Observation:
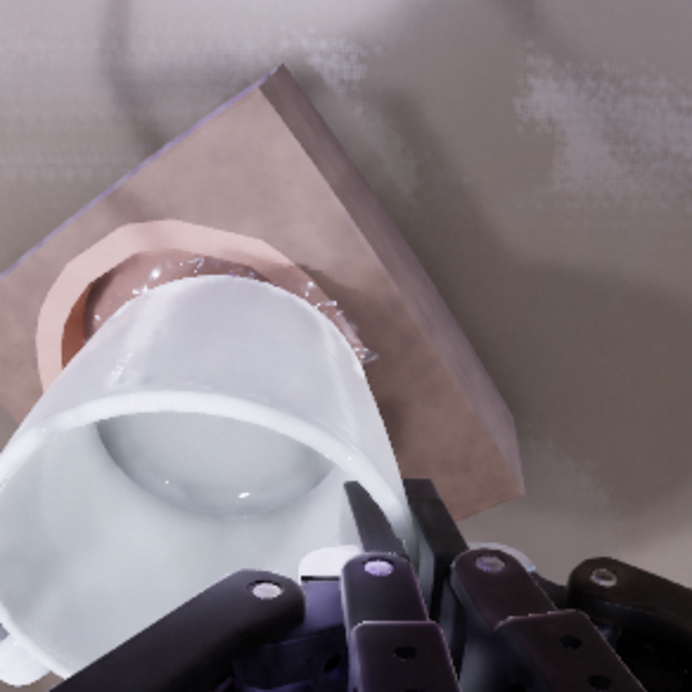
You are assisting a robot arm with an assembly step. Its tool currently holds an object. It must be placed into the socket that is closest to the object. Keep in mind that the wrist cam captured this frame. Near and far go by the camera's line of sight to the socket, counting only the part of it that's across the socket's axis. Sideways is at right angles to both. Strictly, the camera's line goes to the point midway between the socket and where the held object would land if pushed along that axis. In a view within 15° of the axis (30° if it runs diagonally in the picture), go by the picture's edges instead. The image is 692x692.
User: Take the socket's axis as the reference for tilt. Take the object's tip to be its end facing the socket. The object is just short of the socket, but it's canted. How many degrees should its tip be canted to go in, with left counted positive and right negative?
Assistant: -6°
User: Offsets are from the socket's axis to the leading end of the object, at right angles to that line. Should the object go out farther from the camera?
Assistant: Yes
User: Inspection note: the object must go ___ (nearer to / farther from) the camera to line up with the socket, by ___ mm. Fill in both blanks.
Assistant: Farther from, 9.6 mm
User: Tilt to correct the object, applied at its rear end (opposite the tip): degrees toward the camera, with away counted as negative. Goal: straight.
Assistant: -3°
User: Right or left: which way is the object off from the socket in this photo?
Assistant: It's off to the right.
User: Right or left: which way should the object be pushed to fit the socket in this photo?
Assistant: It should be pushed to the left.
